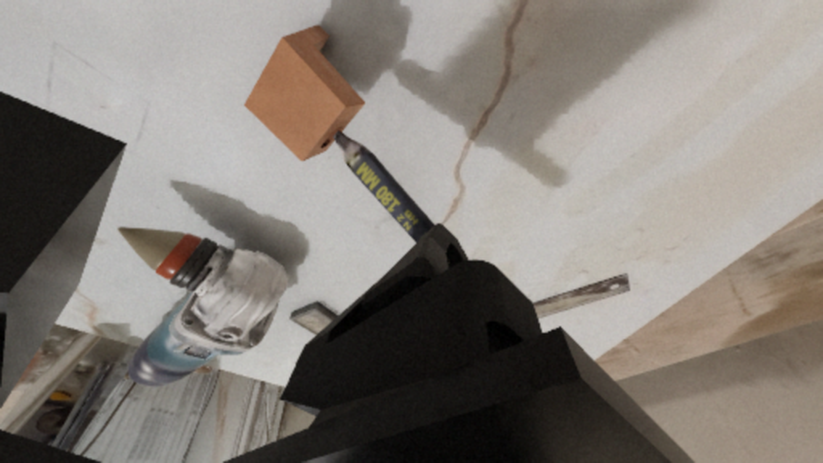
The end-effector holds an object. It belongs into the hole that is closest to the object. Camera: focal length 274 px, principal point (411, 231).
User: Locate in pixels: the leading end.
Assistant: (336, 133)
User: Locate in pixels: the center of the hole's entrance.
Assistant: (331, 137)
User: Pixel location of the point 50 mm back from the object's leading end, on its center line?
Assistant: (406, 212)
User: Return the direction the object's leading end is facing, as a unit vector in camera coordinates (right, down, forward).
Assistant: [-0.66, -0.74, -0.15]
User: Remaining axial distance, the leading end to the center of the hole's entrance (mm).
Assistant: 0.9 mm
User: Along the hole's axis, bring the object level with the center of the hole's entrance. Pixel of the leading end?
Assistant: (334, 132)
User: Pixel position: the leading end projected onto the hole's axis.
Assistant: (332, 139)
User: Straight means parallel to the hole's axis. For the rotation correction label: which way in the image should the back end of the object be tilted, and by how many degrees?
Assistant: Right, 2.2°
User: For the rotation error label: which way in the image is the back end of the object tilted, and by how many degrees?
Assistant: Left, 2.2°
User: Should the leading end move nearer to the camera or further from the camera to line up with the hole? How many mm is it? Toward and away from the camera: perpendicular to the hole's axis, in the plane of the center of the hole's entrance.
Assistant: Can't tell exactly from this view: somewhere between 2.0 mm nearer and 13.0 mm further. A closer look or another angle would help.
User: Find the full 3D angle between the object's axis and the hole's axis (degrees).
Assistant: 4.6 degrees
